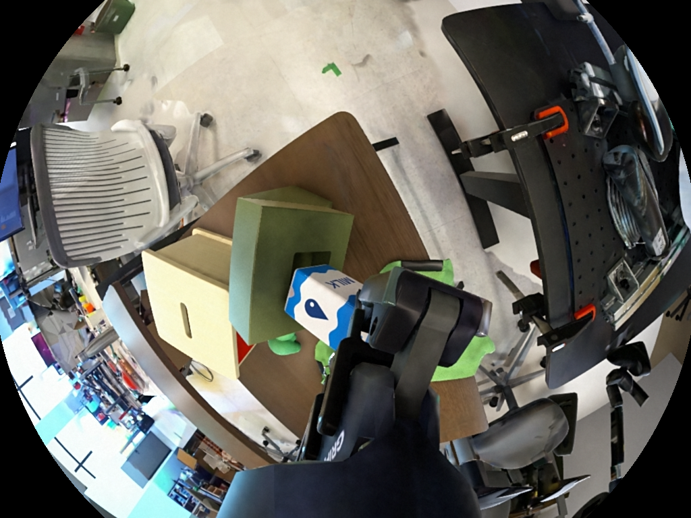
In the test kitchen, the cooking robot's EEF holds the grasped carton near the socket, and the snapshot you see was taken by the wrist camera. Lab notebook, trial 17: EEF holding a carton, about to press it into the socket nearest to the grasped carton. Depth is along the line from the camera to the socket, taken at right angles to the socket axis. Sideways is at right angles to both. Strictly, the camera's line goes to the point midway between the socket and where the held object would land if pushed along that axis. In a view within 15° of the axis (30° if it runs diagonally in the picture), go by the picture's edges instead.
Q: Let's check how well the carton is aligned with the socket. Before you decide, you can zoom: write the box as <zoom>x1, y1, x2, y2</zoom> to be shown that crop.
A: <zoom>240, 210, 370, 340</zoom>
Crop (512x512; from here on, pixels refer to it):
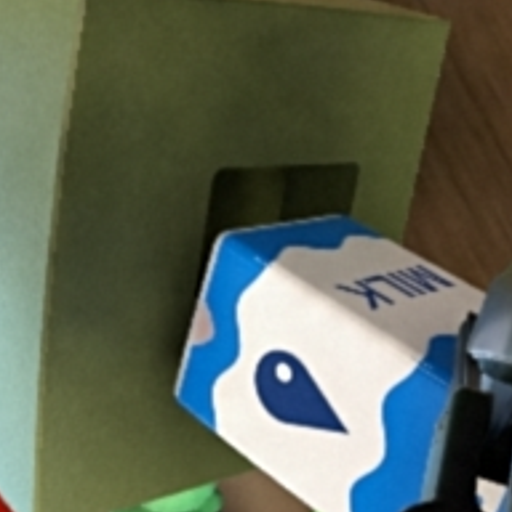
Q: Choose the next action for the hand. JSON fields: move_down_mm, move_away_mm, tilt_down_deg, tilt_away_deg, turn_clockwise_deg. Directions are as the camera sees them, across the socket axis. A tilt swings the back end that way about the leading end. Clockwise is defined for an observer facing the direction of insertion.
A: {"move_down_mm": -10.8, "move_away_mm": 2.9, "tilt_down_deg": -1, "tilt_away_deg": -10, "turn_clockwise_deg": -2}
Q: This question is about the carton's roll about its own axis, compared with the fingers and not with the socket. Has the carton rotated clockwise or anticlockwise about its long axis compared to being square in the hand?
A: anticlockwise
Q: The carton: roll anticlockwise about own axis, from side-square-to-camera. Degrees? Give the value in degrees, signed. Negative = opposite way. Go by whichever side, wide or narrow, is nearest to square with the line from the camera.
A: 31
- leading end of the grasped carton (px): (253, 302)
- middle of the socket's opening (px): (276, 255)
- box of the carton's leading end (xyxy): [168, 212, 335, 398]
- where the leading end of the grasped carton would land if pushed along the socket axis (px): (240, 293)
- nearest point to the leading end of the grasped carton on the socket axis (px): (289, 263)
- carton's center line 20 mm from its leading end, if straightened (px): (317, 343)
